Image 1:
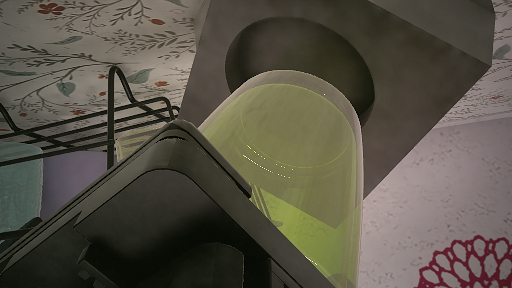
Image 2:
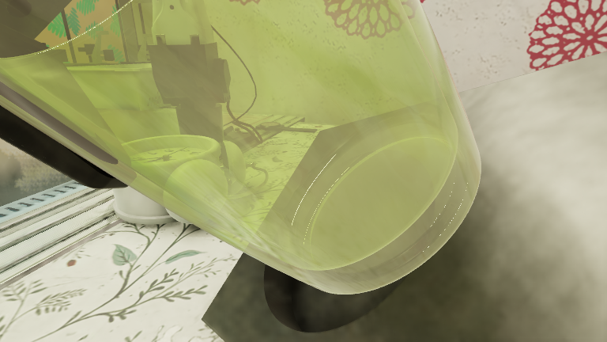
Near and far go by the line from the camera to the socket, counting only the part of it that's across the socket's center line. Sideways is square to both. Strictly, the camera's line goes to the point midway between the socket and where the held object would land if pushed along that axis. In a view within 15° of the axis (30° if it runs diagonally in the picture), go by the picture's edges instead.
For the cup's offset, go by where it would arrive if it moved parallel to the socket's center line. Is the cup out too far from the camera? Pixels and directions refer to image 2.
No
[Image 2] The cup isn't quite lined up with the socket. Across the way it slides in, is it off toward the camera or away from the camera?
toward
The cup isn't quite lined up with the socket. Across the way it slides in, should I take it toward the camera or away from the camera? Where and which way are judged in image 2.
away
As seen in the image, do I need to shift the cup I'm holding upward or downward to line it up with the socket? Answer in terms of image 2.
downward
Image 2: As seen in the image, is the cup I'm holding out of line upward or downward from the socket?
upward
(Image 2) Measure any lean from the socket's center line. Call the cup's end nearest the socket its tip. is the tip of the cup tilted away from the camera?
no
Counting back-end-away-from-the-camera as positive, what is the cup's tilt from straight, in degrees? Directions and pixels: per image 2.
4 degrees
